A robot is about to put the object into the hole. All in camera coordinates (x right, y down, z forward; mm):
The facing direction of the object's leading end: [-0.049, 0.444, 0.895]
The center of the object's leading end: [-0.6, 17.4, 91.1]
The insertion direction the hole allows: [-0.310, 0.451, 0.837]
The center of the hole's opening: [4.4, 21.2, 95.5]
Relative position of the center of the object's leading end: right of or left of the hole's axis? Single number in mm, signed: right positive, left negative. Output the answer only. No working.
-7
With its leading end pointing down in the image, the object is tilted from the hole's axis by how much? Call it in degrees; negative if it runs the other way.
-2
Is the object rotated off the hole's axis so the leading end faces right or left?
right
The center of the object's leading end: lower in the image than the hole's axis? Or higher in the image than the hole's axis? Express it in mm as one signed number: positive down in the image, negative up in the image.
-1
